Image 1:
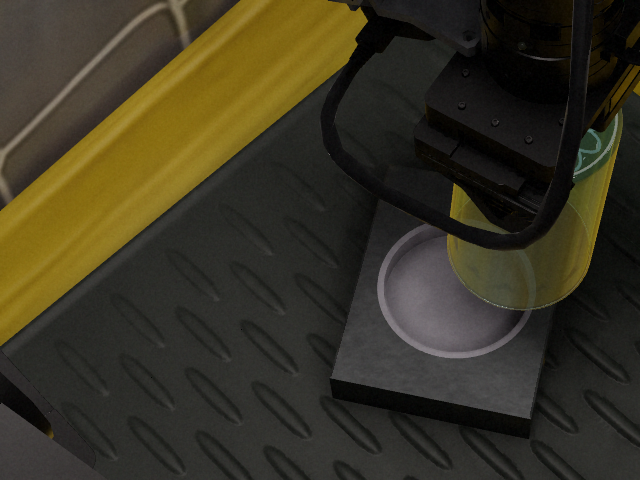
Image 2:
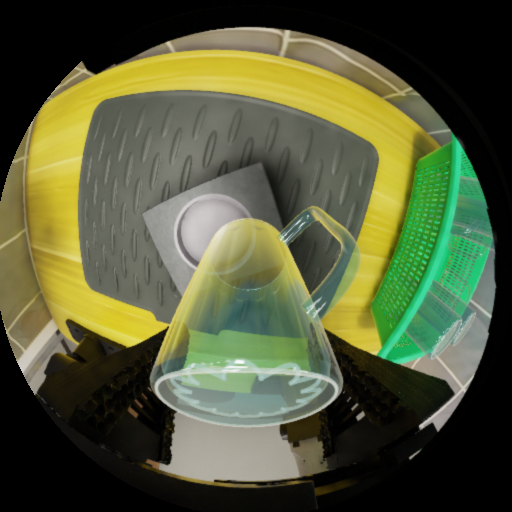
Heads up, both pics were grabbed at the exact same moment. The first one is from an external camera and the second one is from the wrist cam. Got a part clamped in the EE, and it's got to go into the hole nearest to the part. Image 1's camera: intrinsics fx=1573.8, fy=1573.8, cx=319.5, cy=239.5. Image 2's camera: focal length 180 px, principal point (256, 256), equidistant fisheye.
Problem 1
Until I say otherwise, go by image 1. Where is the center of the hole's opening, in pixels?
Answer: (456, 286)

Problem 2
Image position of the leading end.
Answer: (519, 244)

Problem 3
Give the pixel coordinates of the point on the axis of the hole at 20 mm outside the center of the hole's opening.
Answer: (456, 268)

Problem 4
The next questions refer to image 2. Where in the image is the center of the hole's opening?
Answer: (213, 236)

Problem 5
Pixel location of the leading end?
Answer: (248, 257)

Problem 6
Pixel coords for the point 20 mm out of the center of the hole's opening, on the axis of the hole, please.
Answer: (209, 242)

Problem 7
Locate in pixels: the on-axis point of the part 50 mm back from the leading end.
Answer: (247, 287)

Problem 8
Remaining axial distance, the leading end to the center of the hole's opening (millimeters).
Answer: 10.4 mm

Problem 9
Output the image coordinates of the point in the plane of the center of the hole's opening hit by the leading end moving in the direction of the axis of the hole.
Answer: (247, 253)

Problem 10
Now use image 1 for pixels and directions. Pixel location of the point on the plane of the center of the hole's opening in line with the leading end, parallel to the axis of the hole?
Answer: (518, 254)

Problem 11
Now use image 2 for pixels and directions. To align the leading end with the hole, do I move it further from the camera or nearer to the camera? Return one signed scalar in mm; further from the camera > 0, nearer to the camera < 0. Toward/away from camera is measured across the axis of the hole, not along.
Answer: -8.0

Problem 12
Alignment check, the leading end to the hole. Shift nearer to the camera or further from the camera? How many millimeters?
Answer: nearer, 8.0 mm

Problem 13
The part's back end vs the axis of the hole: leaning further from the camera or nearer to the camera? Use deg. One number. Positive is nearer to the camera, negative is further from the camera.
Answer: -4

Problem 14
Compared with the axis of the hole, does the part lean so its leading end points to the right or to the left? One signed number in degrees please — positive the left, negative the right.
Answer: 0

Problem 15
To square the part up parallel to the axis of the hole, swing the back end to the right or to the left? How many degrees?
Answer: 0 degrees

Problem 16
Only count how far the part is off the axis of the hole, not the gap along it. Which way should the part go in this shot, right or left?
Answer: It should go left.

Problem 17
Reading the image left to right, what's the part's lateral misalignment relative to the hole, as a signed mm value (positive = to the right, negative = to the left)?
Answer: +37.4 mm

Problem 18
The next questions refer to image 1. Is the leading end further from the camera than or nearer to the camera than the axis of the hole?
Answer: further

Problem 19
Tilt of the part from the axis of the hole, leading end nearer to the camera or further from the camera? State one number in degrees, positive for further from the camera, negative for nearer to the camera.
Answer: 3
